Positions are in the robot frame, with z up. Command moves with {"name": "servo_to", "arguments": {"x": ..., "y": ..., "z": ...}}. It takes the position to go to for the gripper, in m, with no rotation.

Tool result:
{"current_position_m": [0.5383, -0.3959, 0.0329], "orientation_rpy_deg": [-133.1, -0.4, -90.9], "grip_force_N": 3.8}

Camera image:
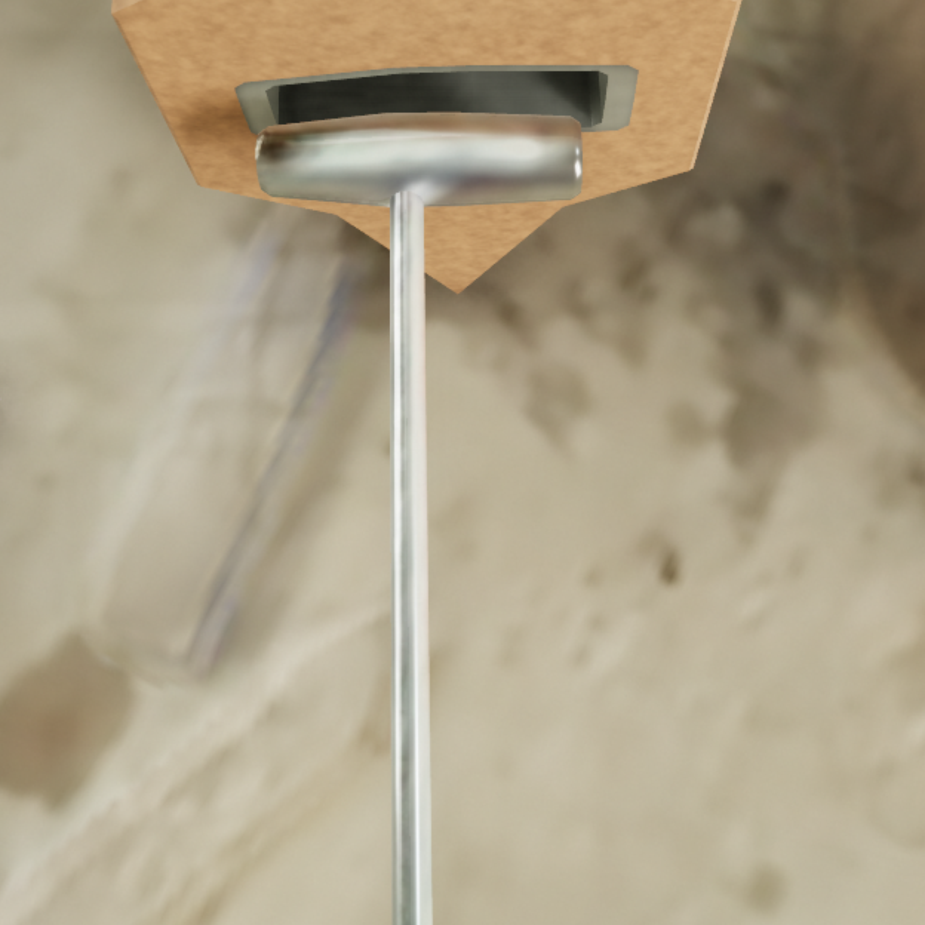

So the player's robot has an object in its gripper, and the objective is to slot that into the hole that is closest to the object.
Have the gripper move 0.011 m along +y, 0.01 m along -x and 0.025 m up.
{"name": "servo_to", "arguments": {"x": 0.5283, "y": -0.3849, "z": 0.0579}}
